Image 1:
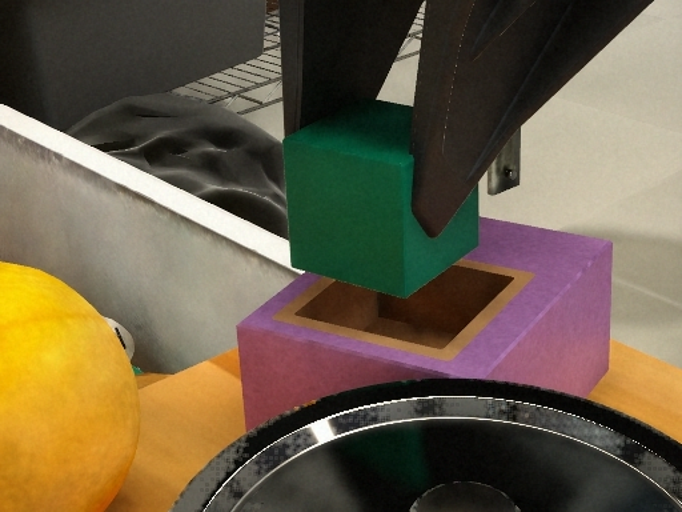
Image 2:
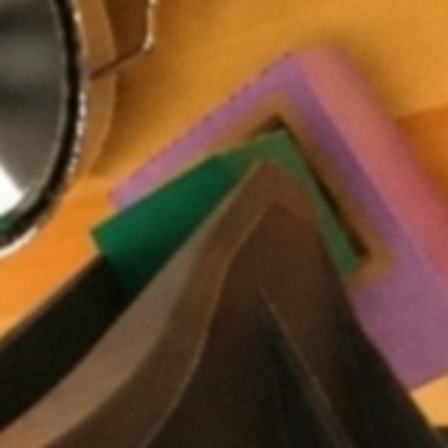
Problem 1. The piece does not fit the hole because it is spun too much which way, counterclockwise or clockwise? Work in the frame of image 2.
clockwise
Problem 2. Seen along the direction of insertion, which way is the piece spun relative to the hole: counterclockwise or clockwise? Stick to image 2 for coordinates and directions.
It's spun clockwise.
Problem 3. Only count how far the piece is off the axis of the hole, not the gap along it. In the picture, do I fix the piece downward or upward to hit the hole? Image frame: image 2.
Fix it downward in the picture.
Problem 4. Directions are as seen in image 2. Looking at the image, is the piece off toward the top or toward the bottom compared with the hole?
It's off toward the top of the image.
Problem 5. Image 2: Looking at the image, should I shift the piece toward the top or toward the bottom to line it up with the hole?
Shift it toward the bottom of the image.
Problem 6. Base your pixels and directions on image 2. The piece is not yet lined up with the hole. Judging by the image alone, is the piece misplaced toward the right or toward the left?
Toward the right
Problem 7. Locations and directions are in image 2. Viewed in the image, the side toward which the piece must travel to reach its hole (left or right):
Left
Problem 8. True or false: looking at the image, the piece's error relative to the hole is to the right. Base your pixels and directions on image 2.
True
